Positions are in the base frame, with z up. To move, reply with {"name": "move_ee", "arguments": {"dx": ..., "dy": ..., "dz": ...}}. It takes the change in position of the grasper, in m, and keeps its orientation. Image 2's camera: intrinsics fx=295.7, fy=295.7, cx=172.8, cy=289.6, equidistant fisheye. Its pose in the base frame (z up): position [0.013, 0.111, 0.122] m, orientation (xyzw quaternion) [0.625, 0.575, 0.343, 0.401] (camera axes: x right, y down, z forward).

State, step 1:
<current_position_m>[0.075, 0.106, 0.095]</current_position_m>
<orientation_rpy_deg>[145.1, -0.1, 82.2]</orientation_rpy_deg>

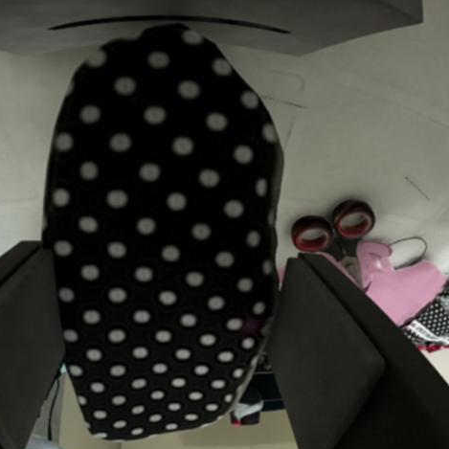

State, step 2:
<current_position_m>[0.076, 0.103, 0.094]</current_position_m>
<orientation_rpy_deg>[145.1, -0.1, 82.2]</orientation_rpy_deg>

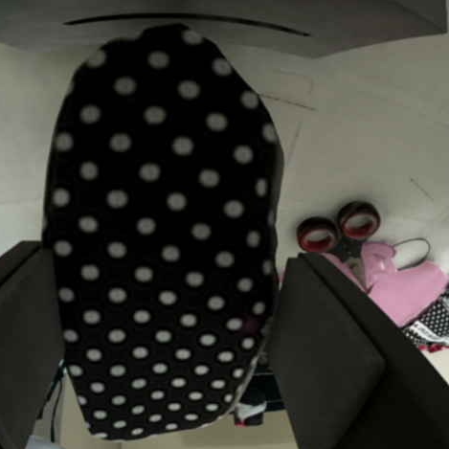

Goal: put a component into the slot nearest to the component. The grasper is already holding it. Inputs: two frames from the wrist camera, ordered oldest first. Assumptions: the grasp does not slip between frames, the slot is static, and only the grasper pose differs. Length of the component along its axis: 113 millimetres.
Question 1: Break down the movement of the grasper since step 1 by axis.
[0.001, -0.003, -0.001]
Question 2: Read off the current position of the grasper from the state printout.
[0.076, 0.103, 0.094]
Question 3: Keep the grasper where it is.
{"name": "move_ee", "arguments": {"dx": 0.000, "dy": 0.000, "dz": 0.000}}
